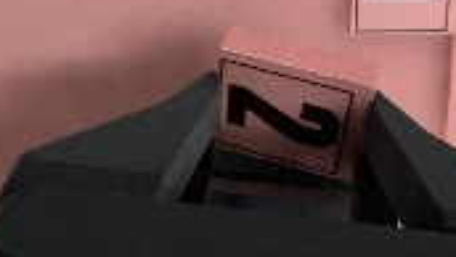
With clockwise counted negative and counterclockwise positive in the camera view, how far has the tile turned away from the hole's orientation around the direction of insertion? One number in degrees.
-11°
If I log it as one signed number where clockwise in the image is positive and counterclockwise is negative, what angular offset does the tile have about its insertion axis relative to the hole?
11°
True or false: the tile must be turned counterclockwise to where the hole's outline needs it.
True
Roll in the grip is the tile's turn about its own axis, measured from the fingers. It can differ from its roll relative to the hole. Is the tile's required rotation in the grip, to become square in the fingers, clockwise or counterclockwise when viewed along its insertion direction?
Counterclockwise
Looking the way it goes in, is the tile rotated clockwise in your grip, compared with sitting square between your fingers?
Yes
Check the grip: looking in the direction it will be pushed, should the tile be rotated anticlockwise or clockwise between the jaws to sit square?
It should be rotated anticlockwise between the jaws.
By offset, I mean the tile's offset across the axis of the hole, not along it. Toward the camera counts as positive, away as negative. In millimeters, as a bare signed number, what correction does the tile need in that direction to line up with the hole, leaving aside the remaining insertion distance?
-2.1
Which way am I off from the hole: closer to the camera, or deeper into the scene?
Closer to the camera.
